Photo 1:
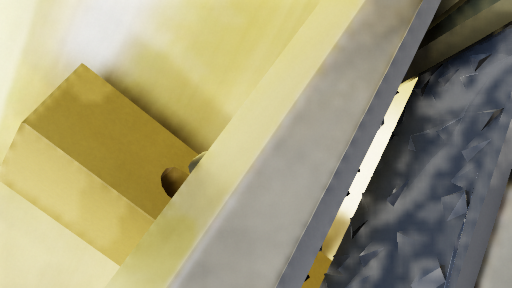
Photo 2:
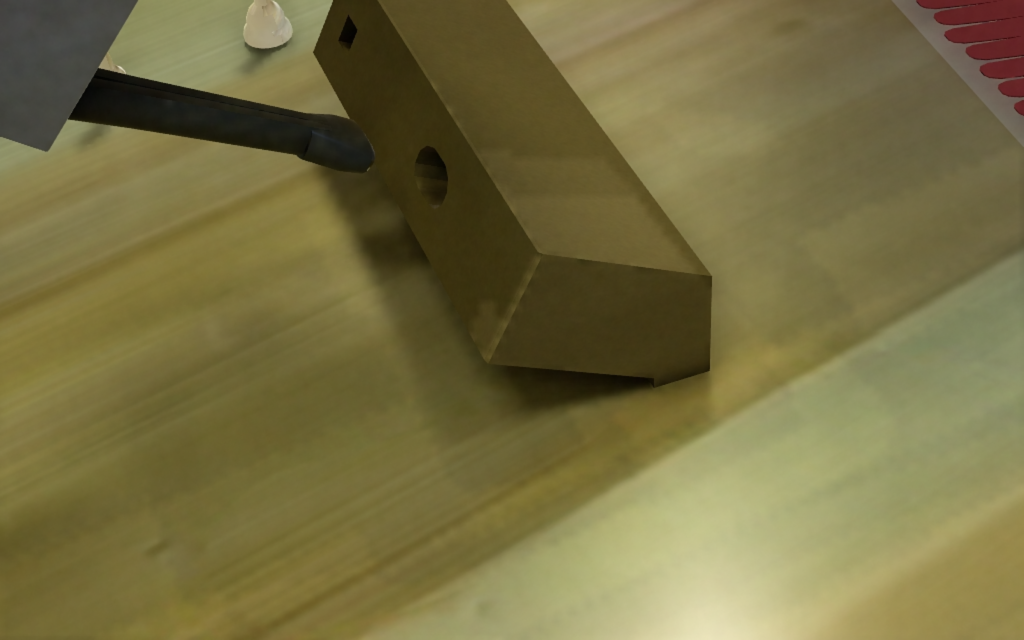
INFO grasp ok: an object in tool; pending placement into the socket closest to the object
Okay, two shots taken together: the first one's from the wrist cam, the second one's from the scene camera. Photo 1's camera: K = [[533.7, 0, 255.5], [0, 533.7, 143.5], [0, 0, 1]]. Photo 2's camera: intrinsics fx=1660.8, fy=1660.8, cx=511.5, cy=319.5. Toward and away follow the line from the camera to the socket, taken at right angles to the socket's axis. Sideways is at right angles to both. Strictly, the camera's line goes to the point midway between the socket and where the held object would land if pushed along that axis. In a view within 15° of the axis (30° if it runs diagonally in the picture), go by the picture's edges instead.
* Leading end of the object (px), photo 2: (365, 147)
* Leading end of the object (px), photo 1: (209, 181)

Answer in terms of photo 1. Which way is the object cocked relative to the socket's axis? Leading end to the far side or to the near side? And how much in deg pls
Far side, 1 degree
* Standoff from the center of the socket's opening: 14.9 mm
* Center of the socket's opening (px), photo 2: (431, 176)
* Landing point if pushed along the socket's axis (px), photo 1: (182, 201)
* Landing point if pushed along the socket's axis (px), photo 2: (435, 159)
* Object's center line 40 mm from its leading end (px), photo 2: (158, 110)

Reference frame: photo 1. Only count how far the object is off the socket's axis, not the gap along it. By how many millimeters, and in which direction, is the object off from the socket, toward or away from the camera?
2.7 mm toward the camera

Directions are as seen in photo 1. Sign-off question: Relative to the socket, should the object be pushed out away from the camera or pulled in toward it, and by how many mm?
Out away from the camera, 2.7 mm
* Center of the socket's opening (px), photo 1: (184, 189)
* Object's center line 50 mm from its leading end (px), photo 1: (345, 82)
